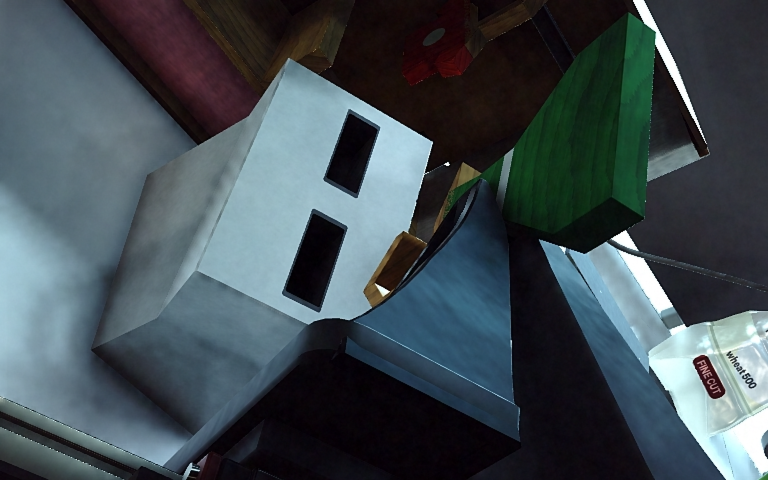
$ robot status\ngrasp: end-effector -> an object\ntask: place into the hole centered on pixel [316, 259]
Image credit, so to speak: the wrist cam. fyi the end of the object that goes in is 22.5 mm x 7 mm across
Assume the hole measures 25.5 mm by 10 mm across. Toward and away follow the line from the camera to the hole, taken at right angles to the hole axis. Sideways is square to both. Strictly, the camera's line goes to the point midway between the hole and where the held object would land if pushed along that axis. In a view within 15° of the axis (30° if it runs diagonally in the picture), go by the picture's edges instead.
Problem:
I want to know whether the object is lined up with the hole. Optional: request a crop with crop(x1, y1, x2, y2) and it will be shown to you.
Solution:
crop(180, 10, 650, 480)
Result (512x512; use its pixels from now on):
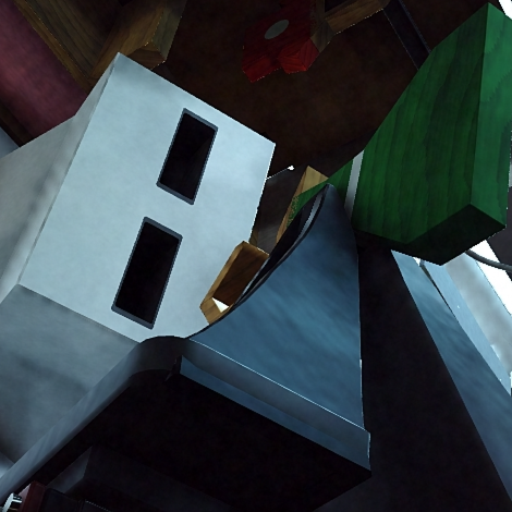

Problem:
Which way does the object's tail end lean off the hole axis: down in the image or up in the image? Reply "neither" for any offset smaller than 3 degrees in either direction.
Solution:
neither

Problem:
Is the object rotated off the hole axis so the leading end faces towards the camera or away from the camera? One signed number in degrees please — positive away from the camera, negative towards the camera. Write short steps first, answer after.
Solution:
Leading end at (212, 313)
50 mm back along its center line: (352, 210)
If it were straight, that would be at (345, 210)
The difference has a component of 4.8 px away from the camera
At about 3.86 px/mm, that's 4.8 / 3.86 = 1.2 mm
Its tail end leans asin(1.2 / 50) = 1° that way, so its leading end points towards the camera
Final answer: -1

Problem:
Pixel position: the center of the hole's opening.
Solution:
(148, 271)

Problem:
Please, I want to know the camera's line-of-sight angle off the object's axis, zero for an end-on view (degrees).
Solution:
38 degrees

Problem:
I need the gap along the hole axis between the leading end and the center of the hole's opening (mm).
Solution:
19.8 mm

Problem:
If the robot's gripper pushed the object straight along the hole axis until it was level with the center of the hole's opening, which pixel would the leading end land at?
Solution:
(172, 344)
